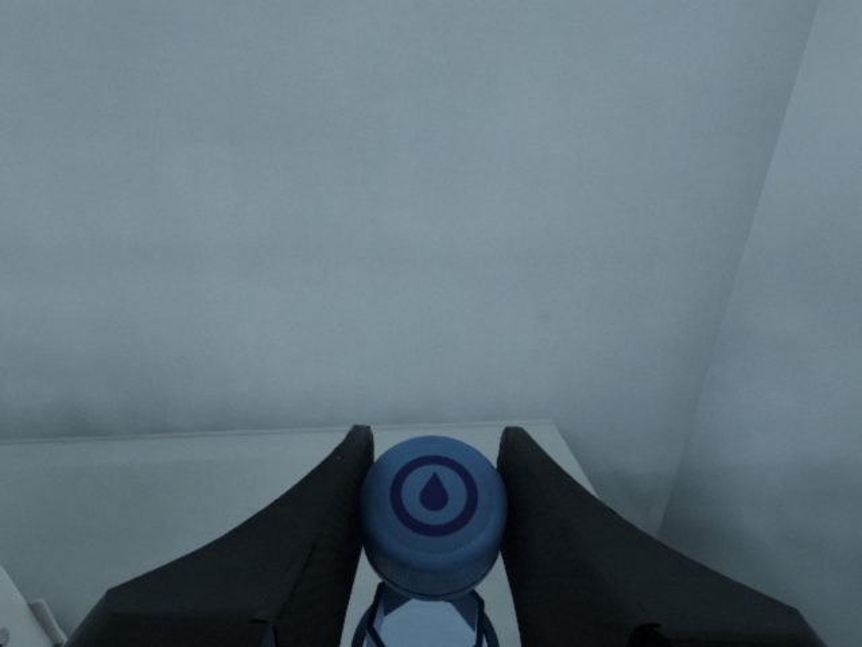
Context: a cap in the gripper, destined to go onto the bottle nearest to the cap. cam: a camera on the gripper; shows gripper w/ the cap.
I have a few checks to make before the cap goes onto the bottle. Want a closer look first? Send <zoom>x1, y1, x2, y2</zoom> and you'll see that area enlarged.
<zoom>250, 347, 550, 647</zoom>
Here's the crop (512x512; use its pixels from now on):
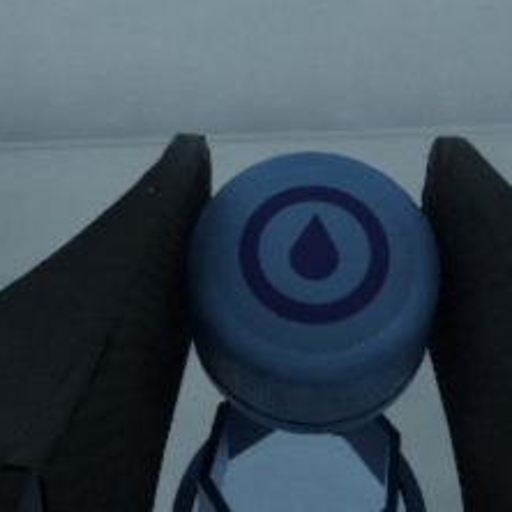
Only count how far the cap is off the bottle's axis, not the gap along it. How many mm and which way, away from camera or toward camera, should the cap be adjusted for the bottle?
12.2 mm toward the camera.
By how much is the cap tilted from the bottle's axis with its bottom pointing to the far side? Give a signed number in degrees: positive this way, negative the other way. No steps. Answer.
+16.4
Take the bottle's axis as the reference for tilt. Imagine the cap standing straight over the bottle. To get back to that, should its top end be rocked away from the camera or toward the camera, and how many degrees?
Away from the camera, 16.4 degrees.
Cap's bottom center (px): [310, 304]
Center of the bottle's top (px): [301, 455]
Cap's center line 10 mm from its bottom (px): [313, 264]
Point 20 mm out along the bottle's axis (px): [306, 335]
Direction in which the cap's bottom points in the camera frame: [-0.03, 0.78, 0.63]
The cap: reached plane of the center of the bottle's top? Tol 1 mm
No
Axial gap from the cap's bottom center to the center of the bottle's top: 11.8 mm
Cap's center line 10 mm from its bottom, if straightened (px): [313, 245]
